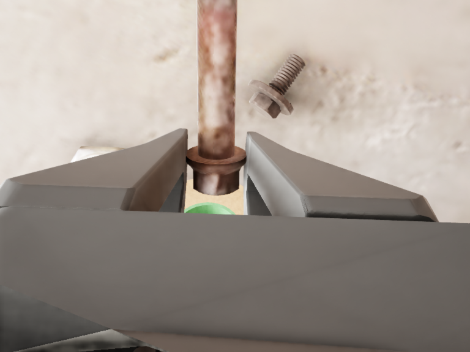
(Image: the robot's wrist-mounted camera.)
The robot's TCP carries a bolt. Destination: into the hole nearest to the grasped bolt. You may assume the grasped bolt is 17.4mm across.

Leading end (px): (216, 186)
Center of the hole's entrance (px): (207, 232)
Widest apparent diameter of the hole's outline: 65 px
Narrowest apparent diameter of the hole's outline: 56 px
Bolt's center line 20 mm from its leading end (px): (216, 119)
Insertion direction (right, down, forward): [-0.02, 0.59, 0.81]
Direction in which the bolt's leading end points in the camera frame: [-0.02, 0.92, 0.38]
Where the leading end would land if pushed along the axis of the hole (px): (216, 246)
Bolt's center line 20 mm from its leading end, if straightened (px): (215, 141)
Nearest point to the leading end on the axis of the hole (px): (204, 171)

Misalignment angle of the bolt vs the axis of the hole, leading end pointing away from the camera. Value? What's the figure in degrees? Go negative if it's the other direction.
-31

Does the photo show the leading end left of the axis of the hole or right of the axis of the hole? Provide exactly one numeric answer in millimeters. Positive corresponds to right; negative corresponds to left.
3.2

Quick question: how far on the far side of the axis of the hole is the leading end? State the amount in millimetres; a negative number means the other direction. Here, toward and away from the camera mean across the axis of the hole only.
-5.7

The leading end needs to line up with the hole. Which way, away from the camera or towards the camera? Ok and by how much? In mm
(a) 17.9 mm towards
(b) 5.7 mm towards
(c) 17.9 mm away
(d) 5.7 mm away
d
